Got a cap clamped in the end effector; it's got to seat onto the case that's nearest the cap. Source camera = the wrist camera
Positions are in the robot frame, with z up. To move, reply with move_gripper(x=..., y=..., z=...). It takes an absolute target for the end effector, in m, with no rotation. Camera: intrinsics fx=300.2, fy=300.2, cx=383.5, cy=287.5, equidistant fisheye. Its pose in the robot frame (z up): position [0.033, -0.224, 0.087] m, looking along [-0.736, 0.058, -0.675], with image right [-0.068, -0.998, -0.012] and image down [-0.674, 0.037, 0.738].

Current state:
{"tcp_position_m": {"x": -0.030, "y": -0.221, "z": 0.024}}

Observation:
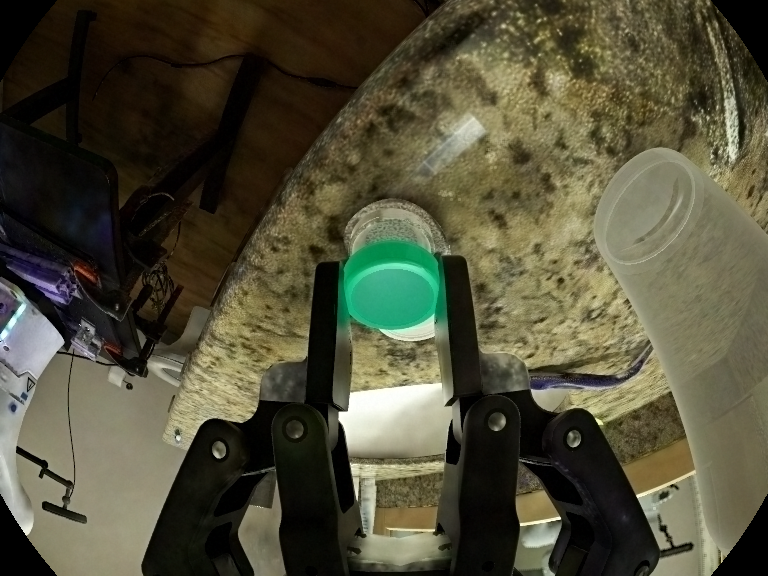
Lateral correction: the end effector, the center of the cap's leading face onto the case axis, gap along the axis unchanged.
move_gripper(x=-0.026, y=-0.221, z=0.024)
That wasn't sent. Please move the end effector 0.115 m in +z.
move_gripper(x=-0.030, y=-0.221, z=0.139)
